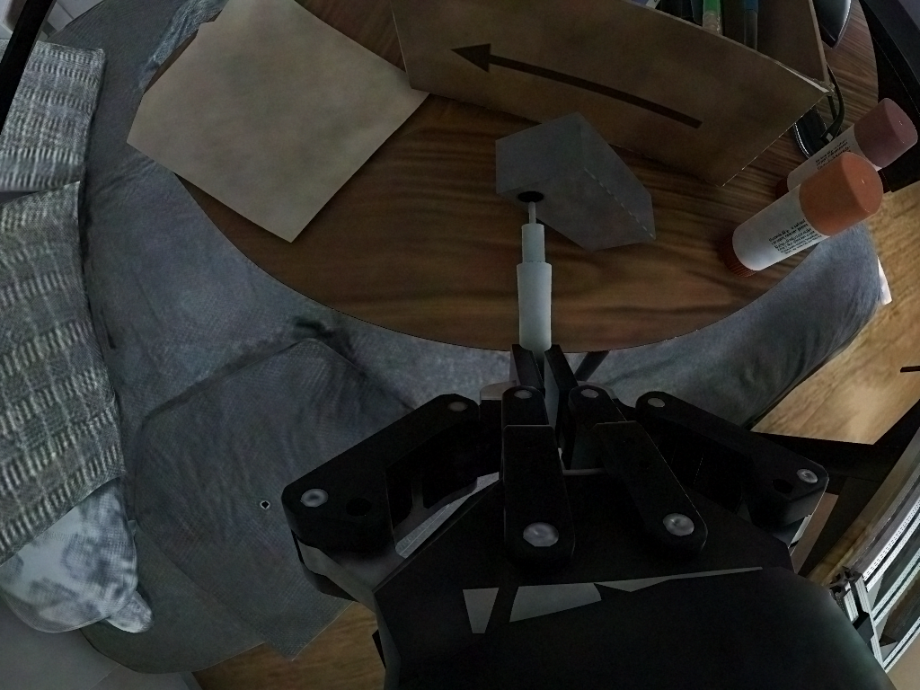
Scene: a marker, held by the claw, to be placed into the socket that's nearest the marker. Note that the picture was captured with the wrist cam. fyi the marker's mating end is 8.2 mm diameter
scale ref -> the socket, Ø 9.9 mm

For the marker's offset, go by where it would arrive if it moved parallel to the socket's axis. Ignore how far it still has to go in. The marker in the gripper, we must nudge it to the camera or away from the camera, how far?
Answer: To the camera, 1.8 mm.
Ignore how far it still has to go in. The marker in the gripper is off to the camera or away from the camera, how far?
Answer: Away from the camera, 1.8 mm.
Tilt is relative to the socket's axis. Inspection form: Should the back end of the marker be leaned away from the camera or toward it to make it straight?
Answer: The back end should be leaned 4.7° toward the camera.
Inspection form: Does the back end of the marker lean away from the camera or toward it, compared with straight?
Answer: The back end leans 4.7° away from the camera.
